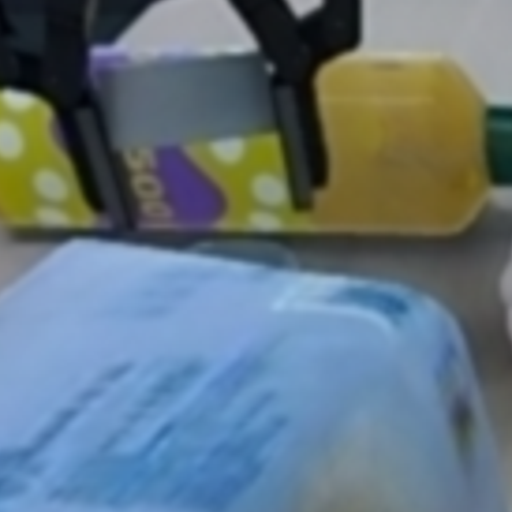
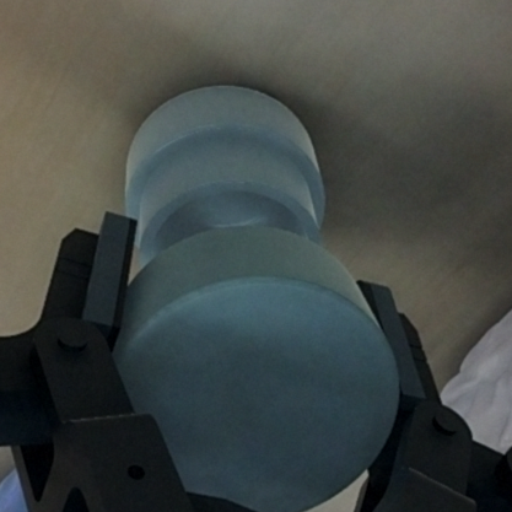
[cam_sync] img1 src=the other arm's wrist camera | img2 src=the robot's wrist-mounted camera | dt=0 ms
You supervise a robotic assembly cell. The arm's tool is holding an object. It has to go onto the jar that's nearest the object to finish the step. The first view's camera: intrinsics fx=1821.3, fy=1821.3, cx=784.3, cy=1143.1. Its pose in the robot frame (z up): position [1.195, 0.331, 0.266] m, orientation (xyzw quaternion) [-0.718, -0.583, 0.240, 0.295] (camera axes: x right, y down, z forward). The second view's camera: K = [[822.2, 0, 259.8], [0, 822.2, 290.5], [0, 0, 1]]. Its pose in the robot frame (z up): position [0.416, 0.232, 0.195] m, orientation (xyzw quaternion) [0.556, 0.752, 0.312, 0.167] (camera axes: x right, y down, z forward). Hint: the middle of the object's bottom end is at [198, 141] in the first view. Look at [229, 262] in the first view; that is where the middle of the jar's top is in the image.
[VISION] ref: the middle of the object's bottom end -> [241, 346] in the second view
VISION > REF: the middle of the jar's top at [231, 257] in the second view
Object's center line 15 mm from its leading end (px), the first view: [186, 87]
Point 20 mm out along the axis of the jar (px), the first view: [215, 198]
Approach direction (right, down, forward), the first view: [0.00, 0.70, 0.71]
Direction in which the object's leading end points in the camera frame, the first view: [0.09, 0.85, 0.52]
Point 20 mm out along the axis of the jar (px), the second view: [237, 313]
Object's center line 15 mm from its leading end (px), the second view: [250, 387]
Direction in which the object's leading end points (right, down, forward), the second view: [-0.13, -0.45, 0.88]
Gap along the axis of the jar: 35.8 mm
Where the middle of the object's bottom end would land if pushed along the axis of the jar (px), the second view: [229, 239]
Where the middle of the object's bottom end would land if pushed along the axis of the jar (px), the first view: [222, 257]
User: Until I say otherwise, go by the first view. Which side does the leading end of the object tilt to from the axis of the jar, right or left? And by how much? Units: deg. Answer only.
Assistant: 1° right
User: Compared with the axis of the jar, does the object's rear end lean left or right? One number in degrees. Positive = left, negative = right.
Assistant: 1
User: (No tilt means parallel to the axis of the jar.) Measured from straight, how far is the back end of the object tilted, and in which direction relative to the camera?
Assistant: 14°, away from the camera
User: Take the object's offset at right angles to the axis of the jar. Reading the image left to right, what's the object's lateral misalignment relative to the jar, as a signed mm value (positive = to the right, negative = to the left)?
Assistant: -1.6 mm
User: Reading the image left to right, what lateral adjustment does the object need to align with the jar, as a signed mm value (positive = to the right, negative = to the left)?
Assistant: +1.6 mm
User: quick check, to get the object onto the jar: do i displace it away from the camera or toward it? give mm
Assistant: toward the camera, 5.1 mm
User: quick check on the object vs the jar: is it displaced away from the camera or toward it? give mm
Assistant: away from the camera, 5.1 mm
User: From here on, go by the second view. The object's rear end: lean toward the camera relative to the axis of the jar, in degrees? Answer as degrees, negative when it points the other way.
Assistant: 14
